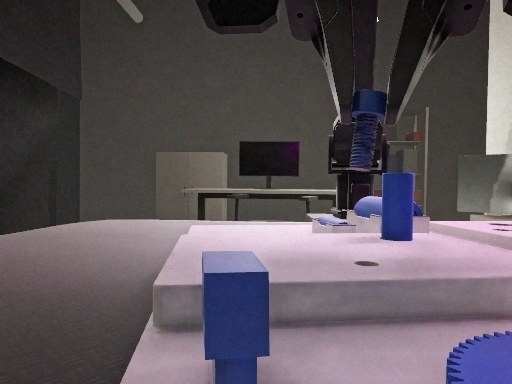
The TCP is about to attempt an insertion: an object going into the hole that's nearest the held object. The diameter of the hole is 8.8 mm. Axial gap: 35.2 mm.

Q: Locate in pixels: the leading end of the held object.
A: (360, 169)

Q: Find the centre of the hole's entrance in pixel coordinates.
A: (366, 263)

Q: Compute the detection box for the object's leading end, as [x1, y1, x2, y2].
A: [348, 167, 371, 171]

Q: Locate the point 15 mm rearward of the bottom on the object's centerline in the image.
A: (366, 129)

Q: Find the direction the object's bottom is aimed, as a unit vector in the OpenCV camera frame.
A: [-0.16, 0.99, -0.04]

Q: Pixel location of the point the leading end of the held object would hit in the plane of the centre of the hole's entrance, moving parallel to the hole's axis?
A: (358, 263)

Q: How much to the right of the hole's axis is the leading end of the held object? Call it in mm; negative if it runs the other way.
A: -2.9

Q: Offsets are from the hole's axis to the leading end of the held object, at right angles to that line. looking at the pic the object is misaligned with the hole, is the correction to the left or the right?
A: to the right

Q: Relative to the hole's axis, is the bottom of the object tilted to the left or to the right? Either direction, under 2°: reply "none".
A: left

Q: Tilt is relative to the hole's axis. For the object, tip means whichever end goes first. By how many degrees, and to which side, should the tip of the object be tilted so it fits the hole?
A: 7° to the right

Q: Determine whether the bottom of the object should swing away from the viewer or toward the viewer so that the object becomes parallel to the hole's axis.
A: away
